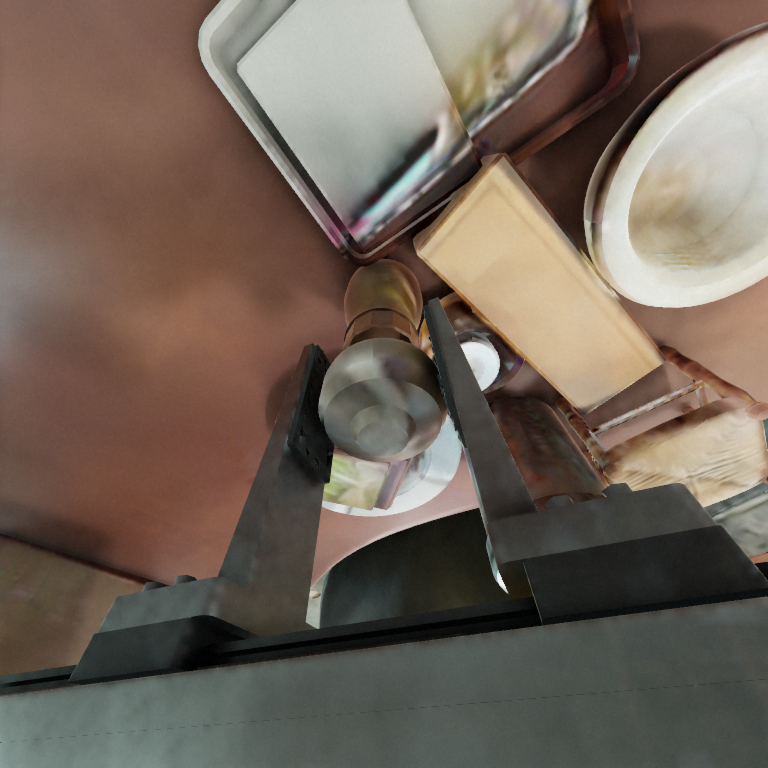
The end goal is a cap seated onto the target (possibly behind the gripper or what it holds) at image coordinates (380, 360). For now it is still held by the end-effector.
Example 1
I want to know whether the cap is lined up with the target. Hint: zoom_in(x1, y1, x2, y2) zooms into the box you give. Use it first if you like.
zoom_in(270, 220, 510, 460)
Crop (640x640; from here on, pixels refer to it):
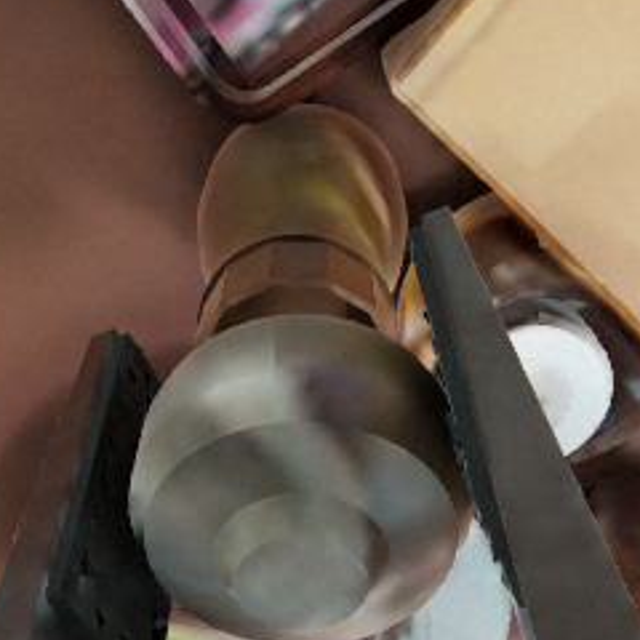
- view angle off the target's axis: 28 deg
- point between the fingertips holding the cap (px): (291, 340)

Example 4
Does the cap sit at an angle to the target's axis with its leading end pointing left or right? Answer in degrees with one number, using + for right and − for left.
-1

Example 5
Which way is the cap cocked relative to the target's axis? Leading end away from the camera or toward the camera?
toward
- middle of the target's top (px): (295, 374)
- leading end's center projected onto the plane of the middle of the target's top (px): (304, 332)
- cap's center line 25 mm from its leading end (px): (301, 578)

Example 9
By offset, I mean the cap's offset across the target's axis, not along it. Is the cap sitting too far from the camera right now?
No

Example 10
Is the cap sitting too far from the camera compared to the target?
No
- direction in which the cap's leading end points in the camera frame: [0.00, -0.62, 0.79]
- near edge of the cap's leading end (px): (307, 311)
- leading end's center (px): (301, 442)
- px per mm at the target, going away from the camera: 5.0
